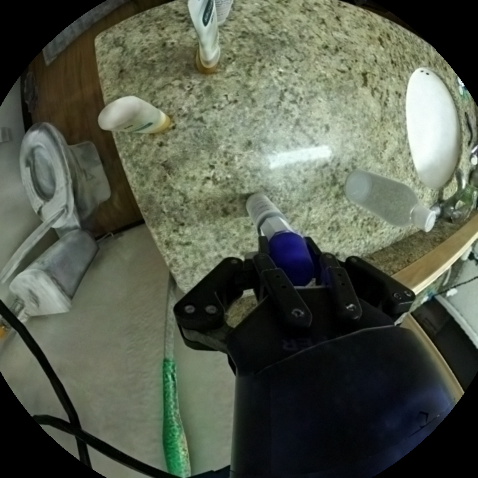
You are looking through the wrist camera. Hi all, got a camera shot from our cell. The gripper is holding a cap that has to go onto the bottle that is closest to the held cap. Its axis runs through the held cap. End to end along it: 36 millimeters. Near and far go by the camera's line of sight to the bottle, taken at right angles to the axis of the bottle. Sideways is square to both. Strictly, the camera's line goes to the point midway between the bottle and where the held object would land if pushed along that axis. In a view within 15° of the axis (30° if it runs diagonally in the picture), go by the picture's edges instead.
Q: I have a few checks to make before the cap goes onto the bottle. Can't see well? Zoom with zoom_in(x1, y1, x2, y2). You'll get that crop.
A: zoom_in(240, 200, 340, 300)
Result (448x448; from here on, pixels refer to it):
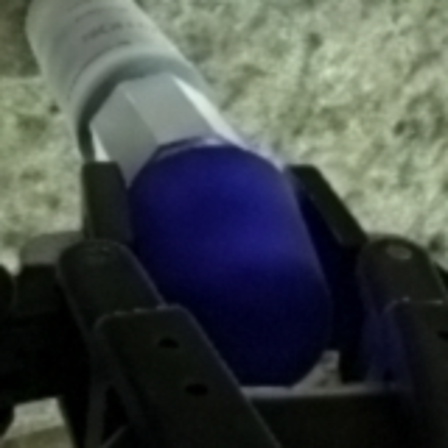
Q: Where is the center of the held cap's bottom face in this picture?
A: (205, 223)
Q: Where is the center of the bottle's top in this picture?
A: (193, 198)
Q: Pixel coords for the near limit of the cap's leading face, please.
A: (163, 157)
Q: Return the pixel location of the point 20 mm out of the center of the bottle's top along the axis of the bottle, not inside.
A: (227, 250)
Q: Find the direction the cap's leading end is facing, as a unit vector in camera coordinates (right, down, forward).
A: [0.05, -0.56, 0.83]
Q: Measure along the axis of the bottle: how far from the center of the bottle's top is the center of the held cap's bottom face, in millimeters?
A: 11.9 mm
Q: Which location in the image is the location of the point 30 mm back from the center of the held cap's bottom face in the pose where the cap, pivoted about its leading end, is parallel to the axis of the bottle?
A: (263, 317)
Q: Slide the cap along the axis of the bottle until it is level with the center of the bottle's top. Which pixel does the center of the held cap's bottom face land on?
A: (186, 193)
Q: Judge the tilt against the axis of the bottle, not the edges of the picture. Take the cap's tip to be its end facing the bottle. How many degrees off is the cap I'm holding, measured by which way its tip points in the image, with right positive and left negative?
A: 11°
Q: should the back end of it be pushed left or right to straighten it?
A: right
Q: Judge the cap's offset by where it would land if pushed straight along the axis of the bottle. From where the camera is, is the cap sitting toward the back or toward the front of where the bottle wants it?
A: front
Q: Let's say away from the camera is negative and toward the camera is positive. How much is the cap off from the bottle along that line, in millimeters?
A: +1.9 mm
